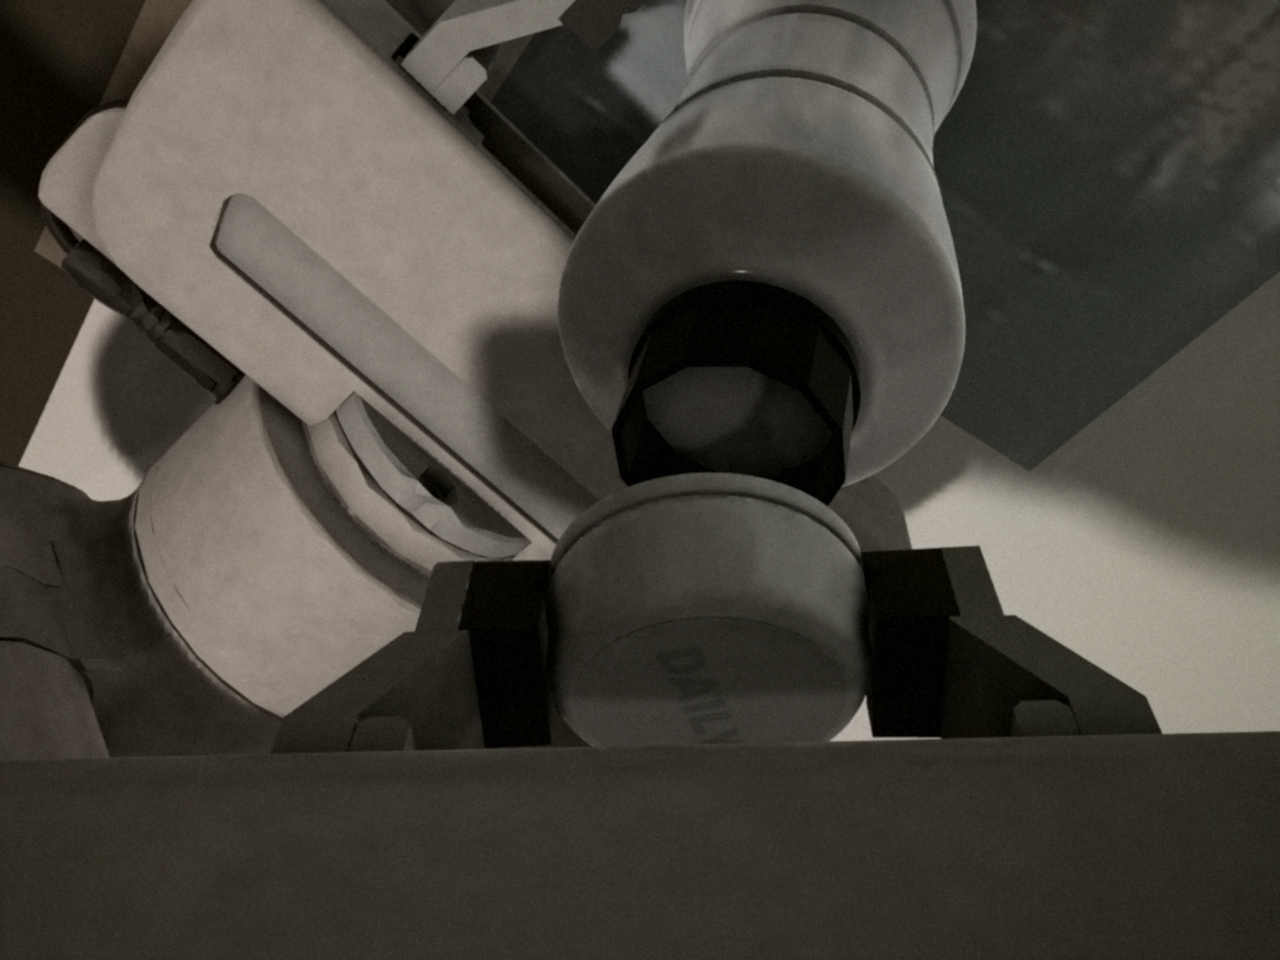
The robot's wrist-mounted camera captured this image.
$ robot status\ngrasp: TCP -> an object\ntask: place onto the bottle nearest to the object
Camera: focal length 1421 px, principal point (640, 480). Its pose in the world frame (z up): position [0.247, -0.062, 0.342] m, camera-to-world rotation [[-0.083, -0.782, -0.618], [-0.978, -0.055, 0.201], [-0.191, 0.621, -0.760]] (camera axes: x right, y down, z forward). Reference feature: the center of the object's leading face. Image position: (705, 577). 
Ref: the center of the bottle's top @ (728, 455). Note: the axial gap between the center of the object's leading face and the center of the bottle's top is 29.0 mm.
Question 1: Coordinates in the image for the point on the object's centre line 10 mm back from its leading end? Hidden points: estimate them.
(707, 640)
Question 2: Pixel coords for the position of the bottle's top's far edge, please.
(708, 541)
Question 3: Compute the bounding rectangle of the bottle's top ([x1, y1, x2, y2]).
[614, 358, 843, 542]
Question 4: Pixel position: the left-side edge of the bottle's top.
(612, 428)
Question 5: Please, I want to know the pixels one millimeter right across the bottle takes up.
6.9
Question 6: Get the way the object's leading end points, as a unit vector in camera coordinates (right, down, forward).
[0.00, -0.73, 0.68]
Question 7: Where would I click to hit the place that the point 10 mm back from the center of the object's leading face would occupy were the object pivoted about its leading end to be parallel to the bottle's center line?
(692, 632)
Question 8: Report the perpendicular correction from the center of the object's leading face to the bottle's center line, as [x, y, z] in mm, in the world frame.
[-2.6, 1.4, 0.0]
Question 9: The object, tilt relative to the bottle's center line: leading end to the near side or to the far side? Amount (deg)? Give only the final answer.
6° to the near side
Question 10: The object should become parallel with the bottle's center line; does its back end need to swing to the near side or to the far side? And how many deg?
6° to the near side
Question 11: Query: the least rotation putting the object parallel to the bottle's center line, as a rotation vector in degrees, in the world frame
[-10, 9, 0]
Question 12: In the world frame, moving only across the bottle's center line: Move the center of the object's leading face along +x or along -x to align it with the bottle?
-x
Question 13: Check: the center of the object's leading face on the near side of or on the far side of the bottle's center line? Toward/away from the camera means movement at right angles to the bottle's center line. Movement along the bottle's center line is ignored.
near side
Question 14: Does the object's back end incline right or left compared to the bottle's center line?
right
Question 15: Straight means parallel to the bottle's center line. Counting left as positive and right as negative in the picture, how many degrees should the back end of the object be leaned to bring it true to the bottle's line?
12°
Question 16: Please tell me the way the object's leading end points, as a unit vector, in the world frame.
[0.15, 0.17, -0.97]
